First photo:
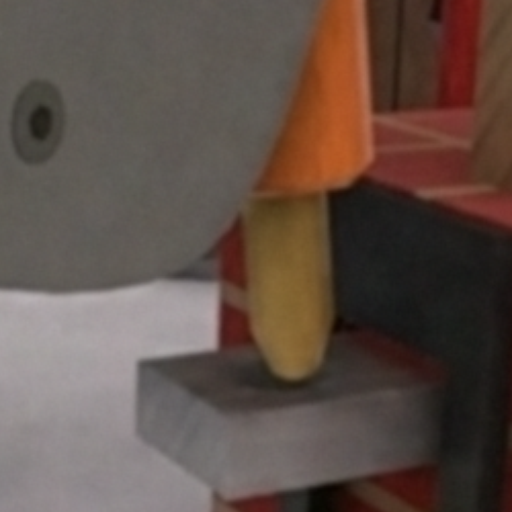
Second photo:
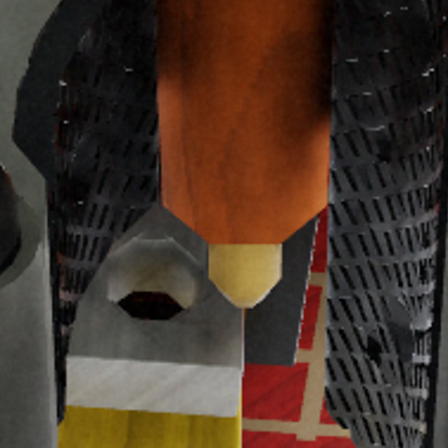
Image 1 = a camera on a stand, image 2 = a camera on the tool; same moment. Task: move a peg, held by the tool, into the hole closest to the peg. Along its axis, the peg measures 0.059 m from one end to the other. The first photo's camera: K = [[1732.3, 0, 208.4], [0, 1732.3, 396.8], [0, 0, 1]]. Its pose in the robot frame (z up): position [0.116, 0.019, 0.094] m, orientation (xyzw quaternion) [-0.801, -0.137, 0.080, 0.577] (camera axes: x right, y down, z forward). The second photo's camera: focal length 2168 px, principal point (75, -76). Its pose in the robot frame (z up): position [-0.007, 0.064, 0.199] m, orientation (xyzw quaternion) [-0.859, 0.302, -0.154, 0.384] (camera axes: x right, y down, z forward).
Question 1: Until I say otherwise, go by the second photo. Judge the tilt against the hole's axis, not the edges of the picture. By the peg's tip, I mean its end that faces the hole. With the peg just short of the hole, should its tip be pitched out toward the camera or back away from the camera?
Out toward the camera

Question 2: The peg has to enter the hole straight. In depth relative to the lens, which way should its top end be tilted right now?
Away from the lens

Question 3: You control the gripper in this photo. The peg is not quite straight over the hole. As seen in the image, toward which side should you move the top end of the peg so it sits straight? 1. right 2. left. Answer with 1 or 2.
1

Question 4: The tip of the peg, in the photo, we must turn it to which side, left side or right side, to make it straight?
left

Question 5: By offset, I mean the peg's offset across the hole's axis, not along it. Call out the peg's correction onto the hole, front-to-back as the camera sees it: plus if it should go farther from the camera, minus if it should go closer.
+2.5 mm
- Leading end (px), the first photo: (295, 373)
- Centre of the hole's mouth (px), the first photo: (275, 373)
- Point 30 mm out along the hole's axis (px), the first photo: (291, 2)
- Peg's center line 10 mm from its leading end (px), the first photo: (286, 246)
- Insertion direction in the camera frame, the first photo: [-0.03, 0.95, 0.32]
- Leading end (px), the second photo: (244, 293)
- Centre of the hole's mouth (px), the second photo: (152, 279)
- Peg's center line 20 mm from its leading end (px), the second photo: (244, 147)
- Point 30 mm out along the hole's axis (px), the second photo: (173, 33)
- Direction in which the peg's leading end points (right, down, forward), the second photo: [0.06, 0.70, 0.71]
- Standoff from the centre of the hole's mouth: 0.0027 m
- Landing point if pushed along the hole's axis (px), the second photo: (242, 313)
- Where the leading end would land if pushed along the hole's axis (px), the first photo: (294, 406)
